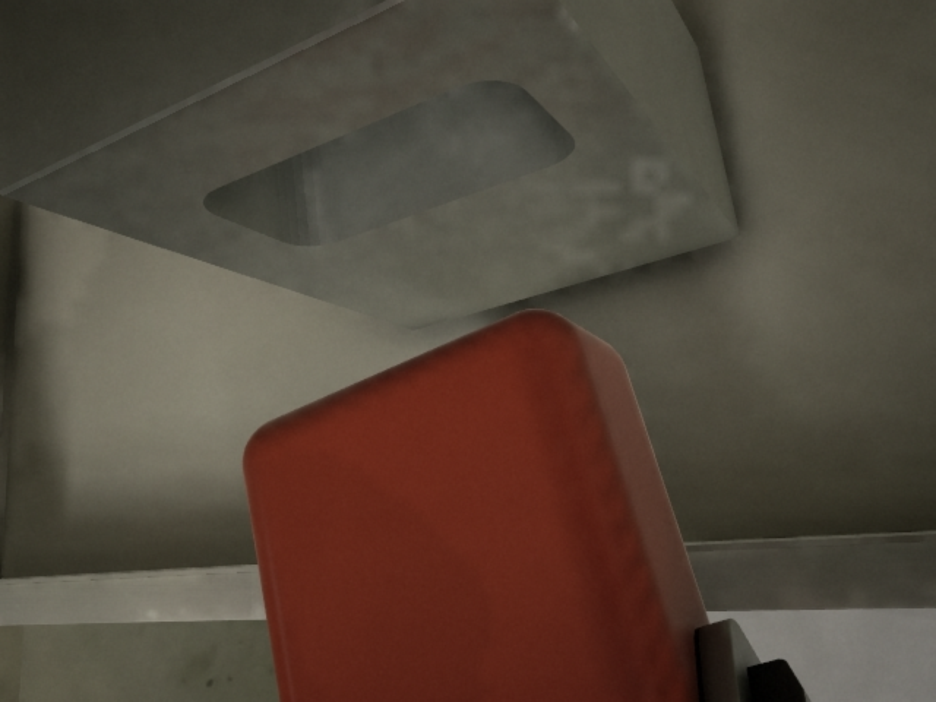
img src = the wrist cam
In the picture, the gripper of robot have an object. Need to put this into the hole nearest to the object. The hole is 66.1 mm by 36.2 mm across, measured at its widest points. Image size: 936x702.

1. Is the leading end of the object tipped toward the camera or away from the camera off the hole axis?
Away
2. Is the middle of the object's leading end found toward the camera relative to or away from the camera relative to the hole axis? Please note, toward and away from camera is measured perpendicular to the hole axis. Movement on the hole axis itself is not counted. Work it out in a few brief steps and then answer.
Leading end at (423, 379), hole at (387, 177)
Gap along the axis ≈ 38.4 mm
Pushed straight in, it lands at (398, 179)
Its miss has a component of 3.5 px away from the camera
Scale that way ≈ 2.39 px/mm
Offset = 3.5 / 2.39 = 1.5 mm
=> Away
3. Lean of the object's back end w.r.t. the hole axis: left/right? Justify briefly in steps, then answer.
Leading end at (423, 379)
50 mm back along its center line: (493, 673)
If it were straight, that would be at (460, 678)
The difference has a component of 32.5 px right
At about 6.29 px/mm, that's 32.5 / 6.29 = 5.2 mm
Its back end leans asin(5.2 / 50) = 6° that way, so its leading end points left
=> Right
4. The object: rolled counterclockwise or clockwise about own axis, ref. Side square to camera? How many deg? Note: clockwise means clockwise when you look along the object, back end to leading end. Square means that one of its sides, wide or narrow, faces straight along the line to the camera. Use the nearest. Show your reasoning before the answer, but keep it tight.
Across its leading end, its midline runs from (296, 433) to (570, 316)
Square to the camera, that would run from (260, 418) to (582, 341)
So it's rolled about 28° counterclockwise
=> 28° counterclockwise
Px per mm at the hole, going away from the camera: 2.4
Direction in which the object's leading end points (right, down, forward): [-0.24, -0.91, 0.34]
